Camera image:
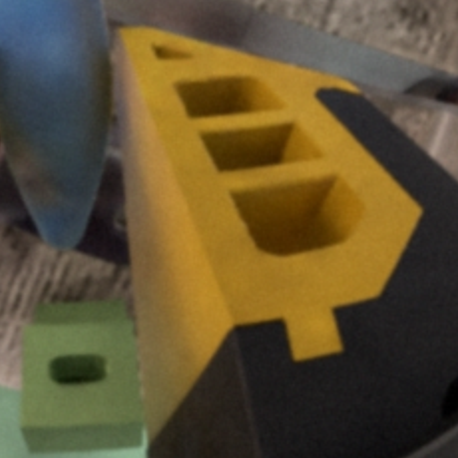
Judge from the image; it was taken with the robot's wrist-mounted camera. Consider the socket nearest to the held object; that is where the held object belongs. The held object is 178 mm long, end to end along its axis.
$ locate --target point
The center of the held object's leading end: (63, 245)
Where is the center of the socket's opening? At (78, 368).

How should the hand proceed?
Swing the held object's rear end 3 degrees to the near side, pivoting on its leading end. Shift the held object 8.0 mm to the near side. Then push it straight in.

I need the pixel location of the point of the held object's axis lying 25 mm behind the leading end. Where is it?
(56, 154)

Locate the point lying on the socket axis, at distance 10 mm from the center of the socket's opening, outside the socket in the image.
(76, 351)

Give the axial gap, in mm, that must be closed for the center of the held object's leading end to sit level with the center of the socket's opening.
41.7 mm

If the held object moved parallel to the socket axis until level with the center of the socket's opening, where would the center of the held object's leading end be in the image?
(74, 341)
